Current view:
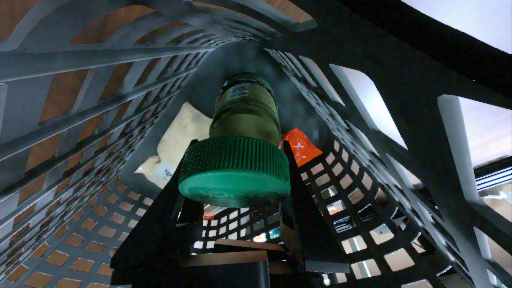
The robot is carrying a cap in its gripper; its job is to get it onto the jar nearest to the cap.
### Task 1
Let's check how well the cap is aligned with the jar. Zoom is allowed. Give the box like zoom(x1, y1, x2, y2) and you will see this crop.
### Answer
zoom(150, 50, 330, 230)
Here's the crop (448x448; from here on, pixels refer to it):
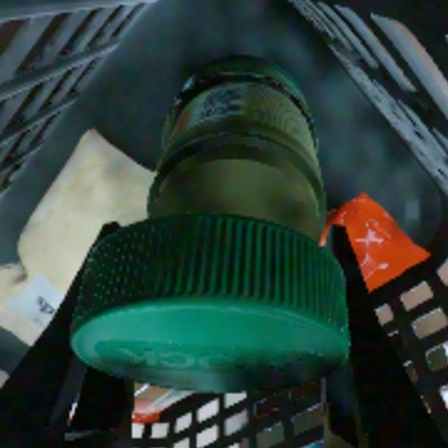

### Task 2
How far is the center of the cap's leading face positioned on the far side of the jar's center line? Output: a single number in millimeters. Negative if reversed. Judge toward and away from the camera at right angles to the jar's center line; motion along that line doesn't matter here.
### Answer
-7.3

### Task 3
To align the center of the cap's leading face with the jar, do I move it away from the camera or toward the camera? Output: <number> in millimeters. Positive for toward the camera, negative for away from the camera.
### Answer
-7.3

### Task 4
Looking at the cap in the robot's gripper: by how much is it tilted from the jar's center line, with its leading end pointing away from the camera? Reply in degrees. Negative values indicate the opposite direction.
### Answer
-17
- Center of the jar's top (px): [236, 237]
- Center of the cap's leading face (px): [218, 287]
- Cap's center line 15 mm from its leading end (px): [214, 341]
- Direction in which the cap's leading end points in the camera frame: [0.01, -0.82, 0.57]
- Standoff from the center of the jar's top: 32.1 mm
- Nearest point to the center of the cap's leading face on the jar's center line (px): [229, 306]
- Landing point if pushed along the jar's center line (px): [227, 219]
